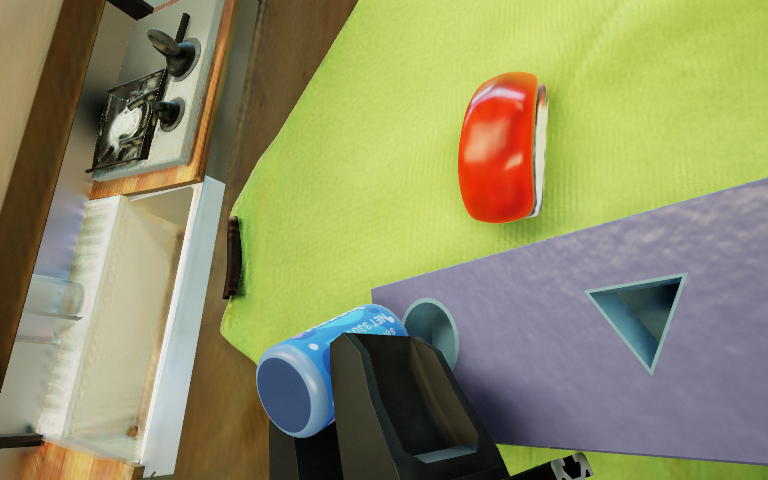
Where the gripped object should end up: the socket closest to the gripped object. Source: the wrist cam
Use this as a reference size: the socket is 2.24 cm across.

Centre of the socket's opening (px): (427, 340)
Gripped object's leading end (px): (383, 338)
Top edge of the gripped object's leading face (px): (373, 303)
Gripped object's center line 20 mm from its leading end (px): (335, 366)
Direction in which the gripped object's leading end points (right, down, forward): [0.59, -0.18, 0.79]
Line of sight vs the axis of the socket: 46°
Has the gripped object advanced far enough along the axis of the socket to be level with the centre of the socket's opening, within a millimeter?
No
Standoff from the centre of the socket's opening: 16.0 mm
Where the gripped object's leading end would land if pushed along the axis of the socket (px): (425, 335)
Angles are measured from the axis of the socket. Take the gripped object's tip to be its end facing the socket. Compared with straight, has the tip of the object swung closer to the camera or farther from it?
farther
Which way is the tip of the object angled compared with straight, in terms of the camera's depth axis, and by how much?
Away from the camera, 12°
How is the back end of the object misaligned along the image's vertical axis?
Tilted down
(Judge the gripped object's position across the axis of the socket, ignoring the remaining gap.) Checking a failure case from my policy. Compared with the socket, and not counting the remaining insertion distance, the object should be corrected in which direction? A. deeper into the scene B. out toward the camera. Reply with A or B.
B
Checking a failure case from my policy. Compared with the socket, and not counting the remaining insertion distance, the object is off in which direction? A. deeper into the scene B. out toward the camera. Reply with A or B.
A
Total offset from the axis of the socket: 1.6 mm
